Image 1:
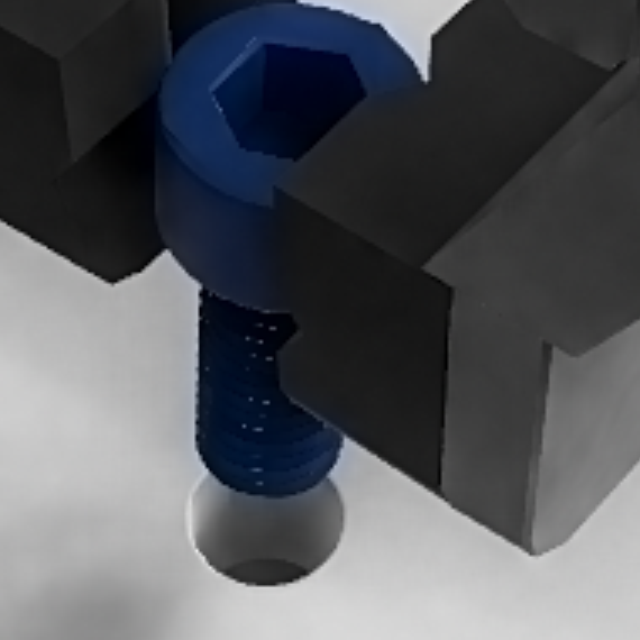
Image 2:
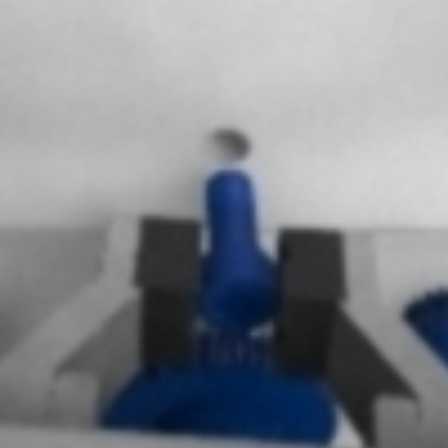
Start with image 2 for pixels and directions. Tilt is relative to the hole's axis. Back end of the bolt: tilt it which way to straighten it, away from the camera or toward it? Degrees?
Away from the camera, 5°
